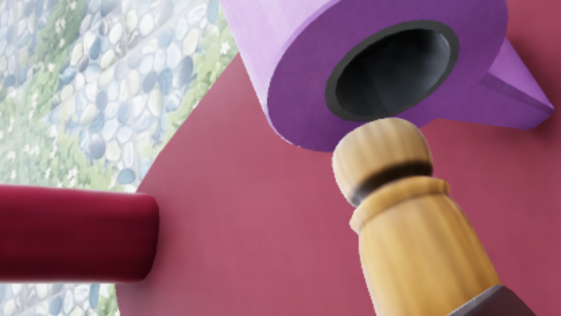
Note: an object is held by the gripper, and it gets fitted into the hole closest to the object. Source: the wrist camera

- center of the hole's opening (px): [394, 76]
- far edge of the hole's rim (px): [406, 105]
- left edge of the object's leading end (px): [332, 158]
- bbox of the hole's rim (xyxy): [335, 28, 450, 116]
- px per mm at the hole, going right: 5.3
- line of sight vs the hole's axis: 57°
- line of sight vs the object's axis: 63°
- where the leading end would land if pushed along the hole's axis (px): [356, 107]
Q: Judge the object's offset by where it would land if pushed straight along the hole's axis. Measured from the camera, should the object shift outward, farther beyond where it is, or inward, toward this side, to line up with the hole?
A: Inward
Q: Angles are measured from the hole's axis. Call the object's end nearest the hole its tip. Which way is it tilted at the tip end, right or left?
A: right
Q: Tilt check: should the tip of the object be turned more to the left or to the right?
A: left
